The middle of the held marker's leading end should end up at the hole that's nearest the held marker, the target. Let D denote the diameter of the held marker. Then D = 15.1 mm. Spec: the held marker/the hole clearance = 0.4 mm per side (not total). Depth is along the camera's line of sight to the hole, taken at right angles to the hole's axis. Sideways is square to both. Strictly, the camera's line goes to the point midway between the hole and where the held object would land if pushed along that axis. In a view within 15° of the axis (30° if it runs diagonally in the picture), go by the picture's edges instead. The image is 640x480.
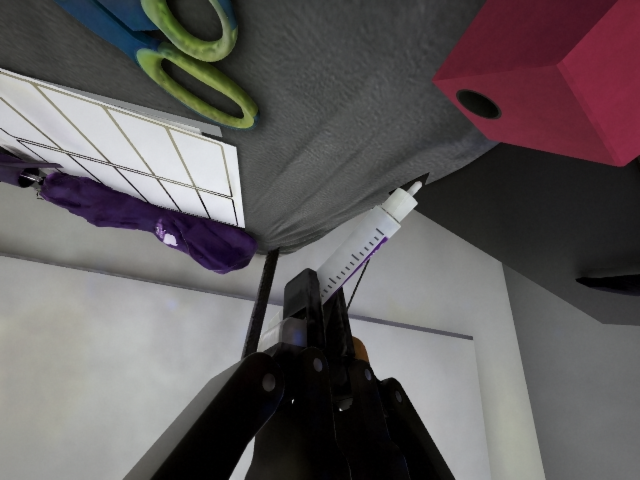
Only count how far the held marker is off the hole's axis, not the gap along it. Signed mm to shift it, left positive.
3 mm
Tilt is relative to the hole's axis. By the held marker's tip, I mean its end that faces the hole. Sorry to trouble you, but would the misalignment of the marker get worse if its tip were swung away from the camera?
Yes
